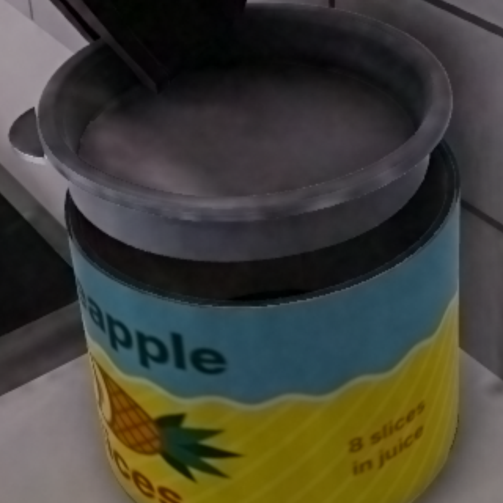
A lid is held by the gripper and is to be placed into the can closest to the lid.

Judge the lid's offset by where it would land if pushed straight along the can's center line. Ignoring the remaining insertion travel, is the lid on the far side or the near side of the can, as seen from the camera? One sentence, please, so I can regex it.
It is on the far side.
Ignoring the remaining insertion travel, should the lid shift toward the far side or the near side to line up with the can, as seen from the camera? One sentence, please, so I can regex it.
It should shift toward the near side.
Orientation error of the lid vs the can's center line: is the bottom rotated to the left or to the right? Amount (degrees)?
Left, 1°
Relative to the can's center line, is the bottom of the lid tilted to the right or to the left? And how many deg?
Left, 1°
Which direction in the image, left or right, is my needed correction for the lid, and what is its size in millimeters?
Right, 2 mm
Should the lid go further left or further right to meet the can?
right
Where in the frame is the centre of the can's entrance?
(262, 180)
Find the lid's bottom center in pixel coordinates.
(248, 153)
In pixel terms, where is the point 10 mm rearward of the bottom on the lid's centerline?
(245, 100)
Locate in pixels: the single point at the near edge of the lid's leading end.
(257, 265)
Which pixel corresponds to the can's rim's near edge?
(273, 301)
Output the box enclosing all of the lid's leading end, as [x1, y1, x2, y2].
[67, 66, 429, 263]
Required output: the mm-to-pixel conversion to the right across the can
6.1
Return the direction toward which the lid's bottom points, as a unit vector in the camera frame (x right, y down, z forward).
[0.03, 0.89, 0.46]
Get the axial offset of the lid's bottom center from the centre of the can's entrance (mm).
4 mm
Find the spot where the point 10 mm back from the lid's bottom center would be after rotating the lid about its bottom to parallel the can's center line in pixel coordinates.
(244, 100)
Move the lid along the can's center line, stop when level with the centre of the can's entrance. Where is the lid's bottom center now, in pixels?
(250, 172)
